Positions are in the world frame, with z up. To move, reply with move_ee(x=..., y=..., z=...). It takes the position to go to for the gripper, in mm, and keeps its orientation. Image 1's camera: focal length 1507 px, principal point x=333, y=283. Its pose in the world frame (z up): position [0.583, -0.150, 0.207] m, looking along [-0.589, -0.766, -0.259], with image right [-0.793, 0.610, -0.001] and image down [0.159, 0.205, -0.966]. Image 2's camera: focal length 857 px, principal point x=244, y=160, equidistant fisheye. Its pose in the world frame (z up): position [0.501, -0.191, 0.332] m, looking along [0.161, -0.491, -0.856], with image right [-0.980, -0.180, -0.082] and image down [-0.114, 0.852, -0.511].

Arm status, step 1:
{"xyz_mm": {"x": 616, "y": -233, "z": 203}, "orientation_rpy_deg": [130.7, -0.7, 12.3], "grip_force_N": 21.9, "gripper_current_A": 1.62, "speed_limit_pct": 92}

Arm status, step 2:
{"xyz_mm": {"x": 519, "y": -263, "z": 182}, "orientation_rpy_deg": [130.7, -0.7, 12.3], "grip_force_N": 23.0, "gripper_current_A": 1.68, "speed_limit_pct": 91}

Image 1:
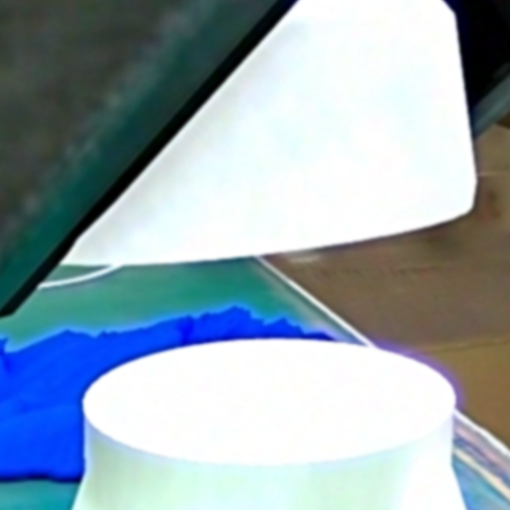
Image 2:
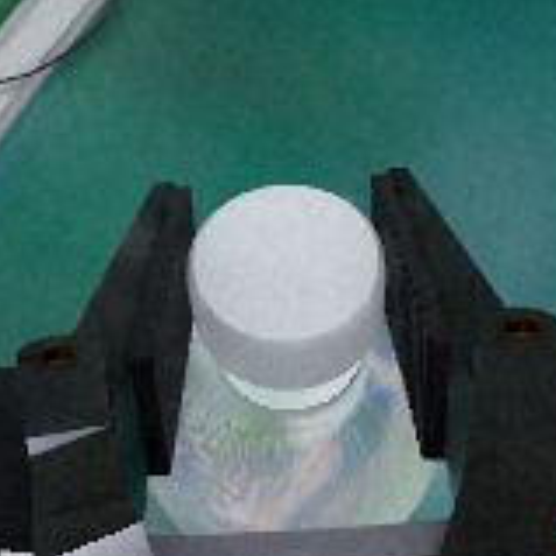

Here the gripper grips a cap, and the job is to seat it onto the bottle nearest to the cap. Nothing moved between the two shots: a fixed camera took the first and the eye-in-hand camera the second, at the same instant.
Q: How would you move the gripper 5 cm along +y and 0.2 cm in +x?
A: move_ee(x=521, y=-213, z=182)

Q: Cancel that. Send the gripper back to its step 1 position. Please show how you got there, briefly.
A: Now at {"x": 519, "y": -263, "z": 182}
Move by {"x": 97, "y": 30, "z": 21}
x: 519 + 97 = 616
y: -263 + 30 = -233
z: 182 + 21 = 203
So: move_ee(x=616, y=-233, z=203)

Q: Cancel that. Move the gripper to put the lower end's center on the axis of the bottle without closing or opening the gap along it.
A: move_ee(x=519, y=-261, z=182)
